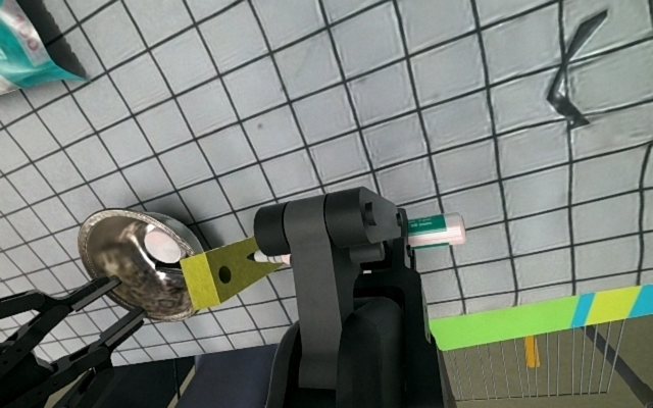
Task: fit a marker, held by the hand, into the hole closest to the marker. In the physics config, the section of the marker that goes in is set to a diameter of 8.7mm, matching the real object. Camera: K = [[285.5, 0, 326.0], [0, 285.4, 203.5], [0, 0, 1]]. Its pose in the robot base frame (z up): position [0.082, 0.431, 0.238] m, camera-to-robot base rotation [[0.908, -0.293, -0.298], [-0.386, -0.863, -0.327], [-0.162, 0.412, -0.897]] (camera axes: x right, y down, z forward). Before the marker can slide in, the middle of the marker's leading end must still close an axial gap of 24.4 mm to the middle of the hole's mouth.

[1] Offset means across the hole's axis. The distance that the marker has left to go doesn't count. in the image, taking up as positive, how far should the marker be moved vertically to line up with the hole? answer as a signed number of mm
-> -7.0 mm

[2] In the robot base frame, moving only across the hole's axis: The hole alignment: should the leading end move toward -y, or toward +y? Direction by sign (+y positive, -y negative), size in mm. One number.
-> -8.5

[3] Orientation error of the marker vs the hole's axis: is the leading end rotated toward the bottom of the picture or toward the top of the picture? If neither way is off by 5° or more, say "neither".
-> Up

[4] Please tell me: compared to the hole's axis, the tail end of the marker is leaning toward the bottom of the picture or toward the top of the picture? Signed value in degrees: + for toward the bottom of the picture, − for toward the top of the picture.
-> 7

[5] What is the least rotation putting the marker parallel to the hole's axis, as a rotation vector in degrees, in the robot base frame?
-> [0, 4, 5]

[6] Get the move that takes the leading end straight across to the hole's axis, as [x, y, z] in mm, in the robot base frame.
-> [0.0, -8.5, -1.3]

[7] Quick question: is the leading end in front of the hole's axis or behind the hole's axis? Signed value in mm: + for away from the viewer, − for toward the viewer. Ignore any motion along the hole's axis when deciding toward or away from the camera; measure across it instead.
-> -5.1

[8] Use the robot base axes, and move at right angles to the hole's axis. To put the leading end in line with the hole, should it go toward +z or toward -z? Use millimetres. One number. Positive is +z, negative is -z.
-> -1.3

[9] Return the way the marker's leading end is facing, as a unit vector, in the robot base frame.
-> [-0.99, 0.09, -0.07]

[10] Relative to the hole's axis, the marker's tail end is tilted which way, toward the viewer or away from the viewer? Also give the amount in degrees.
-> Toward, 1°
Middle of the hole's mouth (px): (225, 274)
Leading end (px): (247, 257)
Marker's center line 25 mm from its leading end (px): (279, 253)
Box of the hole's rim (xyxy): [218, 265, 231, 283]
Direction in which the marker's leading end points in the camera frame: [-0.93, 0.18, 0.33]
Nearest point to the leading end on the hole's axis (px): (253, 266)
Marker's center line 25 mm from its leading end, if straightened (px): (279, 248)
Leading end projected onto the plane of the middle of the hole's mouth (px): (218, 266)
